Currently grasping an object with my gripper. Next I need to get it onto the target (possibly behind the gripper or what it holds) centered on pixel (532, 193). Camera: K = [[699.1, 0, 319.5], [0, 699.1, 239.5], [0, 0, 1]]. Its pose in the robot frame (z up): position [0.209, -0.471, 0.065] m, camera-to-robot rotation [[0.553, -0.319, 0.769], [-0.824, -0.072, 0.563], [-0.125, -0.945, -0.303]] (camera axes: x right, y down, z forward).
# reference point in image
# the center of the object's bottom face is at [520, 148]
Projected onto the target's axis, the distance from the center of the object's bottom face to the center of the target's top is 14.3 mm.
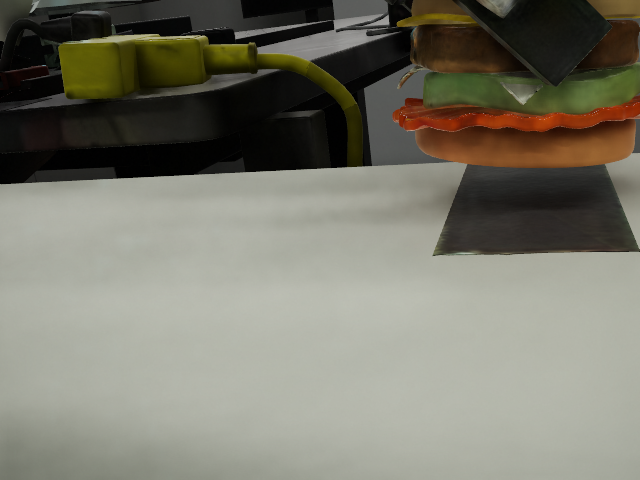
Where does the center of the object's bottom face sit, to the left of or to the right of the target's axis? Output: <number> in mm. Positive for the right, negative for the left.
-3.3

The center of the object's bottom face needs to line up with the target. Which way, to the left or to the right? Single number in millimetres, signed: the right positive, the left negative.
3.3

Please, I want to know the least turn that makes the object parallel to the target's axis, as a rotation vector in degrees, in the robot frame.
[-4, -4, 0]

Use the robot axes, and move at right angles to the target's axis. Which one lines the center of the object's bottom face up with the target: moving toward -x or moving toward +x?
-x

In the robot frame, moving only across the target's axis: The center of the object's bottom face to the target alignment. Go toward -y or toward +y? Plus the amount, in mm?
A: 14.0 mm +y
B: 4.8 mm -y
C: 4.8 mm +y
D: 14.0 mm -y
B

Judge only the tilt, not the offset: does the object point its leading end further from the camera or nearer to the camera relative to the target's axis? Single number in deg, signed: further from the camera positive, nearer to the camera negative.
-2

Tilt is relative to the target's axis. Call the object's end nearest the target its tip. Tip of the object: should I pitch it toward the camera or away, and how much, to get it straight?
Away, 2°

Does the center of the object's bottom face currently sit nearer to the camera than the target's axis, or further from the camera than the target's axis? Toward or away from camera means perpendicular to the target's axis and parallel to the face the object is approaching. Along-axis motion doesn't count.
Further

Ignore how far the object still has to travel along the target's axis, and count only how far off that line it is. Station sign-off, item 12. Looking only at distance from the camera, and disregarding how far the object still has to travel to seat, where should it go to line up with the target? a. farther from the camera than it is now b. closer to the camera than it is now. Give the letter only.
b

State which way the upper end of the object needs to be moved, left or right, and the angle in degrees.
Left, 5 degrees

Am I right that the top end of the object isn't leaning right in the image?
No

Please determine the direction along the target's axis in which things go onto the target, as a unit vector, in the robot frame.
[0.00, 0.00, -1.00]
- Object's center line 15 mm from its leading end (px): [522, 103]
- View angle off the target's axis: 75 degrees
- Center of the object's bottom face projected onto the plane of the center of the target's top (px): [521, 190]
